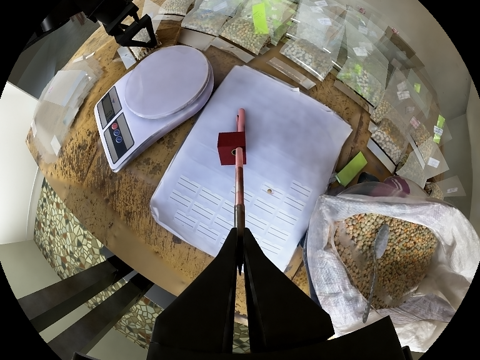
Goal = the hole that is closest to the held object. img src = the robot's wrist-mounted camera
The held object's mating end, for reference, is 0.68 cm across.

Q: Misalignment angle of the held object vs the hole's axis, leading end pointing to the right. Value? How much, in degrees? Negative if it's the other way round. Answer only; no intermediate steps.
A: 0.0
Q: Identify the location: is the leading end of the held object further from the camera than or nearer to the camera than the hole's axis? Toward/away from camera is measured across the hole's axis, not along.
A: nearer
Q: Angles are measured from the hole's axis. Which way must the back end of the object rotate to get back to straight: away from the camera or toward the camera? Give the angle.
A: Away from the camera, 10.7°
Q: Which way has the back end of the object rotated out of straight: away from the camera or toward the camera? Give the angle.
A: Toward the camera, 10.7°
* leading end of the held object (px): x=239, y=149
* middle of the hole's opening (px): x=236, y=152
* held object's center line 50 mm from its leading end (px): x=239, y=184
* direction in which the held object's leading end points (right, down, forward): [-0.01, -0.71, 0.70]
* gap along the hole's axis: 1.4 mm
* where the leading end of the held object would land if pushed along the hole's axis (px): x=239, y=148
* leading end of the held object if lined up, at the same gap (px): x=236, y=153
